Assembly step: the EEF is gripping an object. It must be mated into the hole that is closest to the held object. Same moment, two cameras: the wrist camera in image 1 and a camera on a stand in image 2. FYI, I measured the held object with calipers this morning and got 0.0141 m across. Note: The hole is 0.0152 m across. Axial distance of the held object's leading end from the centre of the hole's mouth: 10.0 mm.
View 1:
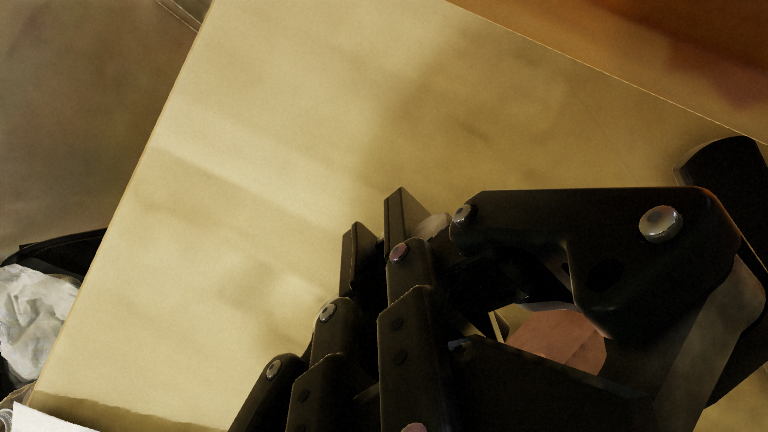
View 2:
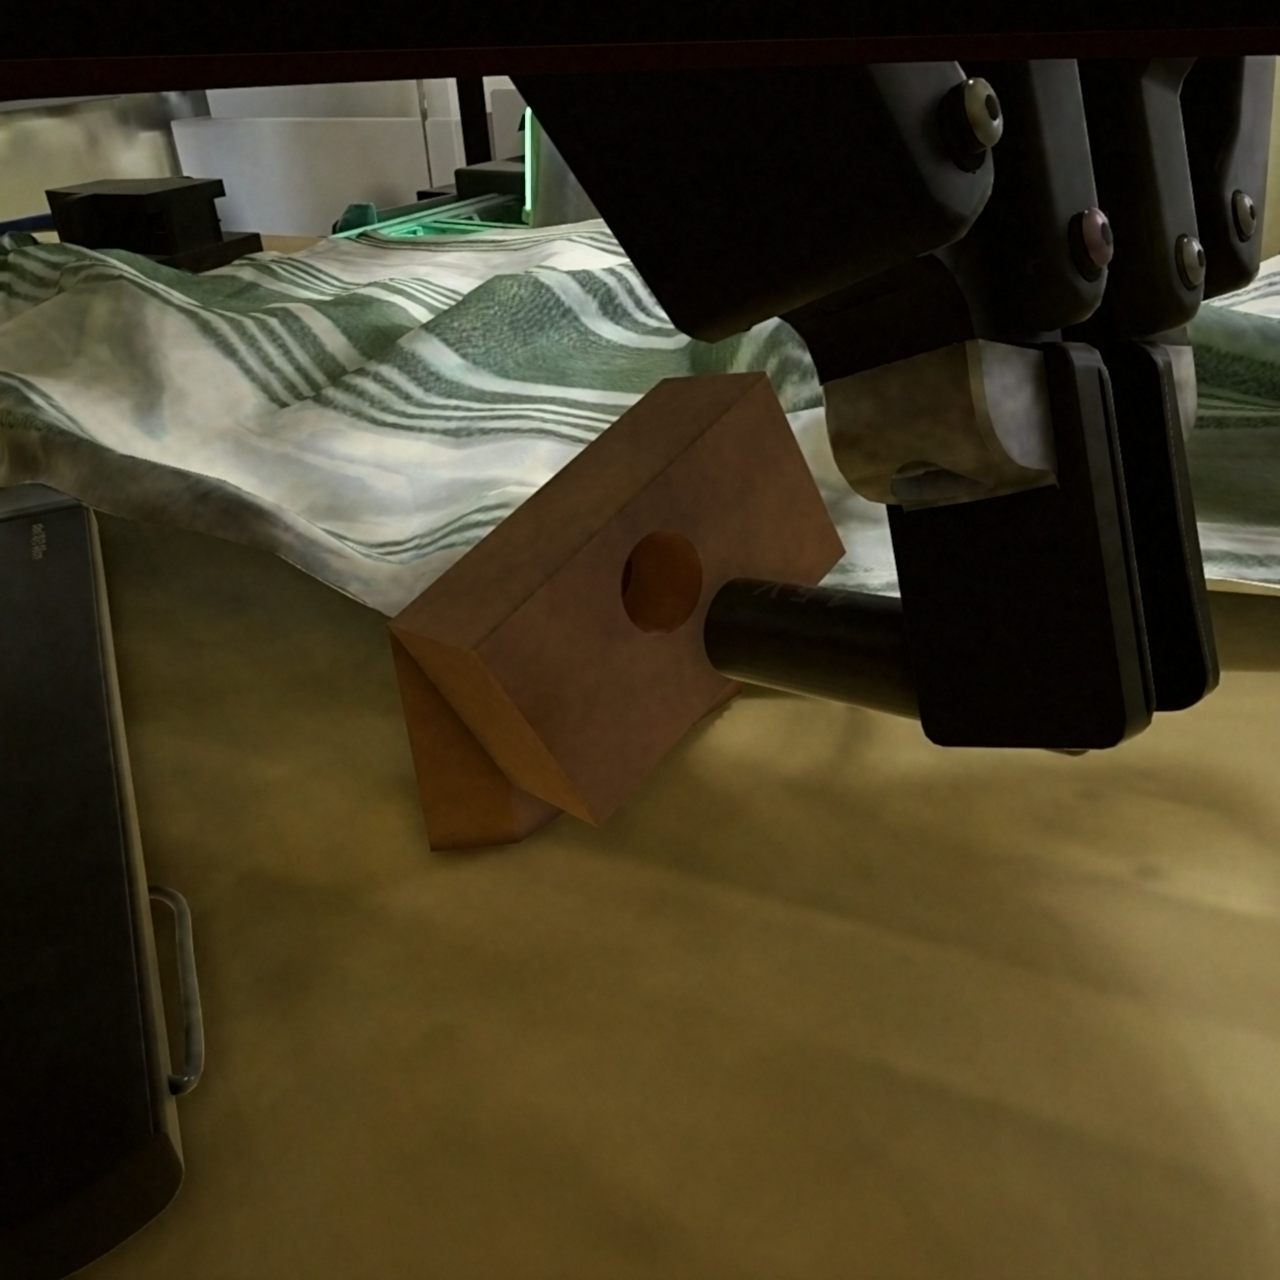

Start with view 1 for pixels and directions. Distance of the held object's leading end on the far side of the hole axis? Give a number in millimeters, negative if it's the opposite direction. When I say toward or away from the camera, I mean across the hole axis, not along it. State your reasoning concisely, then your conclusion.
View 1: leading end at (496, 343), hole at (525, 370)
View 2: leading end at (728, 625), hole at (662, 582)
Let g be the gap along the axis, d the offset away from view 1's camera, and s the offset to the right in view 1
s ≈ -1.9 mm
In view 1 it looks 11.6 mm out along the axis: 0.87 g + 0.49 d = 11.6
In view 2 it looks 4.2 mm across the axis (down is positive): 0.86 d + 0.51 s = 4.2
Solving: g = 9.9 mm, d = 6.0 mm
Answer: 6.0

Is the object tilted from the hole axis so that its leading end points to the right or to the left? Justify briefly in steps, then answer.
Leading end at (496, 343)
10 mm back along its center line: (475, 321)
If it were straight, that would be at (478, 320)
The difference has a component of 3.0 px to the left
At about 3.17 px/mm, that's 3.0 / 3.17 = 0.9 mm
Its tail end leans asin(0.9 / 10) = 5° that way, so its leading end points to the right
Answer: right
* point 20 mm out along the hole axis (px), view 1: (487, 322)
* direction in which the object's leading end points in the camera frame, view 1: [0.69, 0.72, 0.13]
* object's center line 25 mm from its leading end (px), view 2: (883, 653)
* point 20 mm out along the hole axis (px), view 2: (761, 600)
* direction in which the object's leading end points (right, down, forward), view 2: [-0.69, -0.15, 0.70]
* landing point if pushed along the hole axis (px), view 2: (681, 615)
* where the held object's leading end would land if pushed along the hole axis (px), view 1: (514, 366)
